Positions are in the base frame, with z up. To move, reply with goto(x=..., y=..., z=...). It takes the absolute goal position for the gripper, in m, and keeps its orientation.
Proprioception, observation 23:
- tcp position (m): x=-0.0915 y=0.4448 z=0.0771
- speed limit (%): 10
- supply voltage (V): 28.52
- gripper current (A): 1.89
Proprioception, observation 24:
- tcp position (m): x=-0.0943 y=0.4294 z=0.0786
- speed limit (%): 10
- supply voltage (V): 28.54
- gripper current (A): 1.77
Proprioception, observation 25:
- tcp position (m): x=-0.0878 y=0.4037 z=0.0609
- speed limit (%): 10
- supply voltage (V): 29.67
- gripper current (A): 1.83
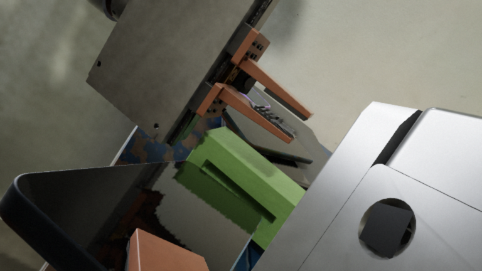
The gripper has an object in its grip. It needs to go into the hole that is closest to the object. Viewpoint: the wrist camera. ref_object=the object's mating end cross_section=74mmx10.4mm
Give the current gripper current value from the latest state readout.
1.83 A
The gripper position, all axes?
x=-0.0878 y=0.4037 z=0.0609
